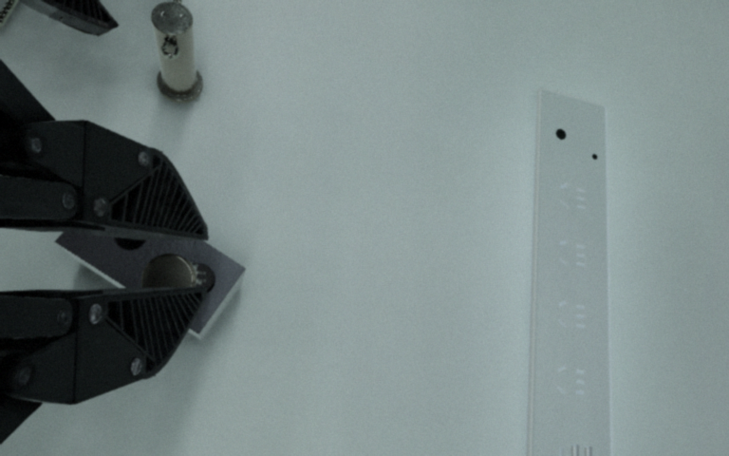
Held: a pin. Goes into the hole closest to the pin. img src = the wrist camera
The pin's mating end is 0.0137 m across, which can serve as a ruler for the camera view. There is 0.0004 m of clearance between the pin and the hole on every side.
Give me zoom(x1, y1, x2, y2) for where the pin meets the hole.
zoom(140, 220, 240, 320)
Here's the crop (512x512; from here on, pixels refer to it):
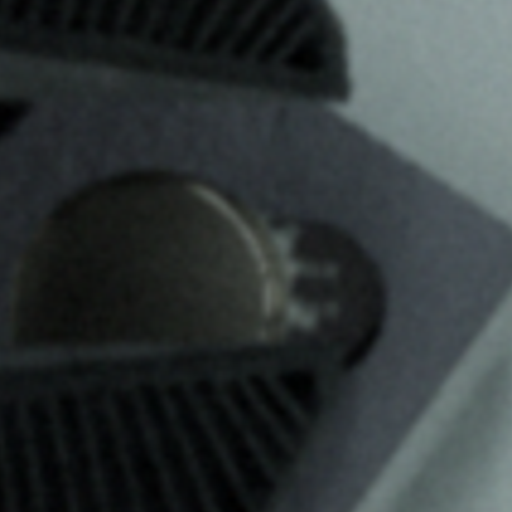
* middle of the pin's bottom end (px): x=303, y=296
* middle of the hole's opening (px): x=305, y=304
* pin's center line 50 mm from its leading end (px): x=187, y=301
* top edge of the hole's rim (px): x=312, y=227
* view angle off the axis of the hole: 10°
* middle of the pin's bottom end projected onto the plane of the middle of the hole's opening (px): x=305, y=304

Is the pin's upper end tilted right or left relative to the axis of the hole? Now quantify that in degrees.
left, 7°

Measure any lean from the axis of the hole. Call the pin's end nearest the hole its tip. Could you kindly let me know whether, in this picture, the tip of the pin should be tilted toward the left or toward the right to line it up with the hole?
The tip should be tilted toward the left.

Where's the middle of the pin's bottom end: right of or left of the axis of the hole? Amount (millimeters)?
0.0 mm

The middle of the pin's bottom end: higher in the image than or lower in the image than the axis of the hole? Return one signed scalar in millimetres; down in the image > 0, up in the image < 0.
0.0

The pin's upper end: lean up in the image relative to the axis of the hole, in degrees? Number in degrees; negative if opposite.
-11

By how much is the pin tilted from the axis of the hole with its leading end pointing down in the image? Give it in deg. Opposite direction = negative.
-11
